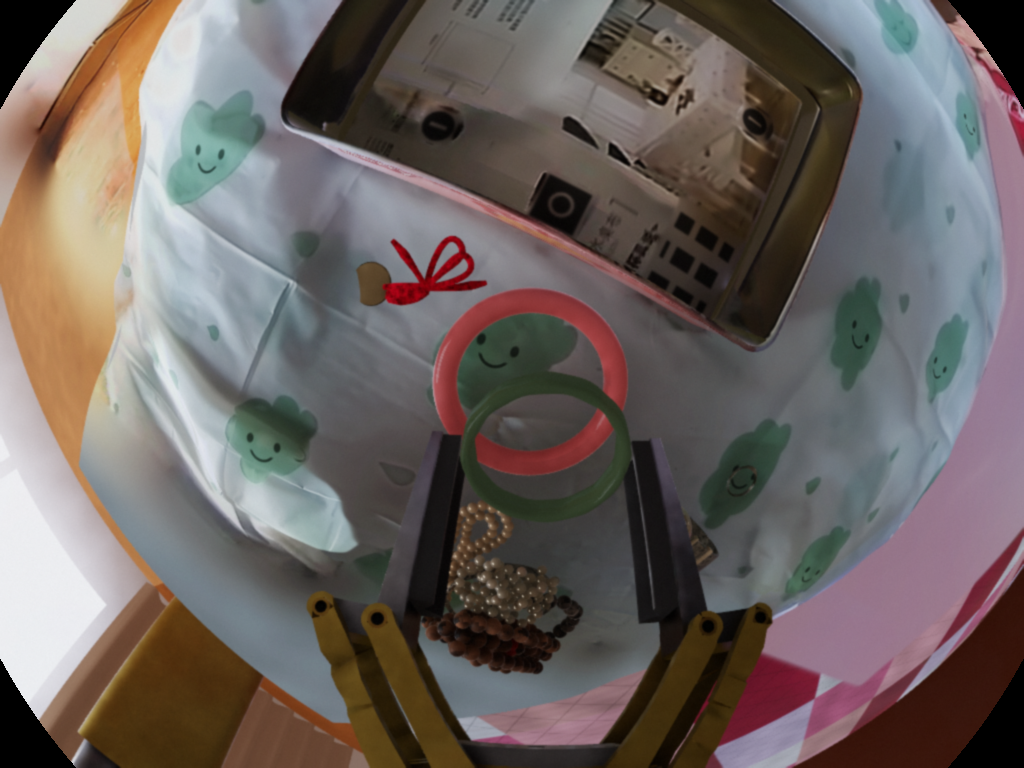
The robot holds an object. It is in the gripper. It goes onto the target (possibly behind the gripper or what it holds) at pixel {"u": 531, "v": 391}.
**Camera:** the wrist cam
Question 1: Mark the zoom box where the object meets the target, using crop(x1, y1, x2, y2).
crop(360, 180, 750, 570)
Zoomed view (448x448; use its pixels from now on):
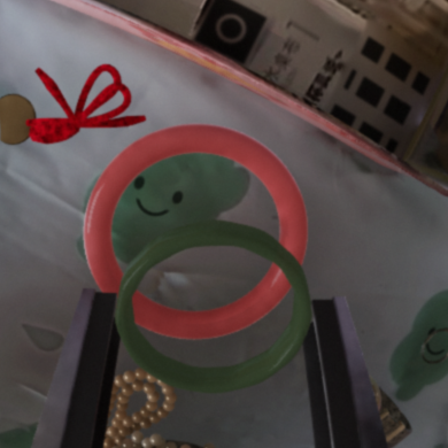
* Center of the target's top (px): x=197, y=243
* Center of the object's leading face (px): x=213, y=304
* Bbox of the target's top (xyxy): [85, 130, 305, 339]
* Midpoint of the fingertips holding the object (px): x=213, y=298
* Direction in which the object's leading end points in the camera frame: [0.04, -0.42, 0.91]
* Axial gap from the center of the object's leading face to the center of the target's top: 7 mm
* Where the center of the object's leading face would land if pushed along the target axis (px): x=211, y=295
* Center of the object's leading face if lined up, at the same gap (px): x=198, y=250
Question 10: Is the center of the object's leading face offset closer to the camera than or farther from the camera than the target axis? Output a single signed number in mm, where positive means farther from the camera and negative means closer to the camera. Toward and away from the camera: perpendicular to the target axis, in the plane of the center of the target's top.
+22
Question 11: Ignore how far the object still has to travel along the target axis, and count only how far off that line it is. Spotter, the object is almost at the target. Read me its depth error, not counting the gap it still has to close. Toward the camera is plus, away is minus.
-22 mm
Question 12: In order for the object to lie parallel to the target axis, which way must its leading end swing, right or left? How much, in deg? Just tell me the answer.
Left, 3°
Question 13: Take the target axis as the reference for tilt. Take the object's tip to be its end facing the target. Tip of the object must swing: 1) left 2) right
1
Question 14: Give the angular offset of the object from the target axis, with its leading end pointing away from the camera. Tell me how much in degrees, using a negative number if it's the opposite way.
-7
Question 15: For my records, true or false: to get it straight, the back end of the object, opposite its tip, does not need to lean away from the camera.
True
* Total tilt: 7°
